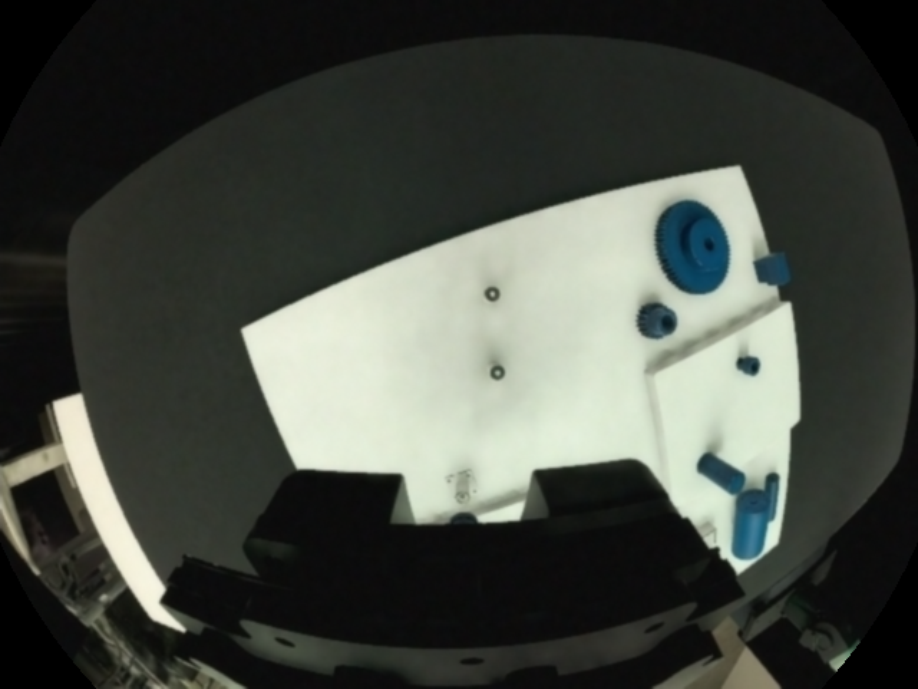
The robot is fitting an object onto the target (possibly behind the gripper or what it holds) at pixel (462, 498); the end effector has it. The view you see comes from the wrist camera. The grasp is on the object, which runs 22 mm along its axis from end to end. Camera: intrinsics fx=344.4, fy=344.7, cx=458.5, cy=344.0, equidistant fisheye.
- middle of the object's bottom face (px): (463, 523)
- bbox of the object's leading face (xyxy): [448, 511, 478, 534]
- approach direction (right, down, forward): [-0.01, -0.09, 1.00]
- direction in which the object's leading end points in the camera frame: [-0.01, -0.14, 0.99]
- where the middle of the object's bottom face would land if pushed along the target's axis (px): (462, 488)
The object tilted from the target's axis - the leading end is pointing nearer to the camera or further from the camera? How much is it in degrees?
Can't tell exactly from this view: probably between 19° nearer and 9° further. A closer look or another angle would help.
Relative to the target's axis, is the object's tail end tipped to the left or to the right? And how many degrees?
Unclear from this view: somewhere between 6° left and 22° right. I'd look again from closer, or from another side.
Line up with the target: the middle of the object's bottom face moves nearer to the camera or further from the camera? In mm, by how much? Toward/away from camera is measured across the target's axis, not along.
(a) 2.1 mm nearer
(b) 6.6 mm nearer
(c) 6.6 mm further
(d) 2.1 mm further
c
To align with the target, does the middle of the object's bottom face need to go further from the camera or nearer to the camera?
further
